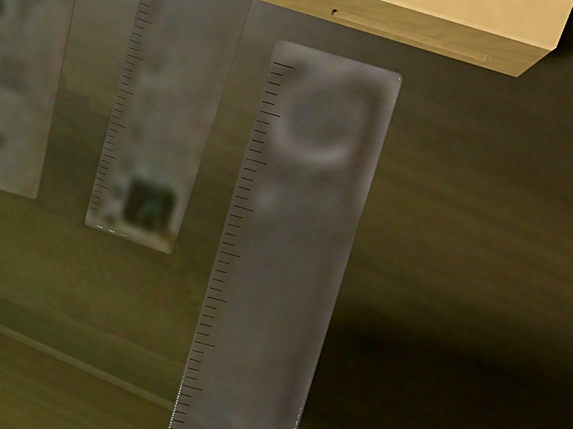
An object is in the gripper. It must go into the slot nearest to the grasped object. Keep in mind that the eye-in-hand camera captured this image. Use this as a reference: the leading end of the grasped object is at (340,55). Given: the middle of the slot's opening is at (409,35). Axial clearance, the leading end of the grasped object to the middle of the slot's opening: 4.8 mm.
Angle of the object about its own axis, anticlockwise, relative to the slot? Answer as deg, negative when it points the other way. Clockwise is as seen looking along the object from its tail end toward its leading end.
-11

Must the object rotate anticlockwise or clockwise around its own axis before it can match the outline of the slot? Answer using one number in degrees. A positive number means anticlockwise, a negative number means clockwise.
11

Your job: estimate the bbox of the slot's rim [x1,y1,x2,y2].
[331, 8, 492, 62]

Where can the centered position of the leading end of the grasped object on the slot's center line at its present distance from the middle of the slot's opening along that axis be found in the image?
(400,60)

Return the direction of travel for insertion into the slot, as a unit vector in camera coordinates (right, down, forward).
[0.32, -0.94, -0.15]

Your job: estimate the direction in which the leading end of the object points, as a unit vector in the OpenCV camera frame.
[0.26, -0.95, -0.15]

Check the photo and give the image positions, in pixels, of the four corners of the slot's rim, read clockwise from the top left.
(332,8), (492,56), (486,62), (331,15)

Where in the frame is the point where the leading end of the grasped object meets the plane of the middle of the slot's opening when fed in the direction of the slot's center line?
(349,32)

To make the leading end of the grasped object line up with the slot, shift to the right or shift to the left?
right

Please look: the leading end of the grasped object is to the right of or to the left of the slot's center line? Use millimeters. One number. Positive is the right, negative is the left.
-11.2

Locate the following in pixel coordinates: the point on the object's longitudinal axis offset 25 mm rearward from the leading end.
(306,175)

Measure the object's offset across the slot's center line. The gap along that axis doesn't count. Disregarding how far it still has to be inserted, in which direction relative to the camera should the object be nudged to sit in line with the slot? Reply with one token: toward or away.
toward

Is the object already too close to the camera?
No

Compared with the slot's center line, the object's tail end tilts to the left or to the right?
right
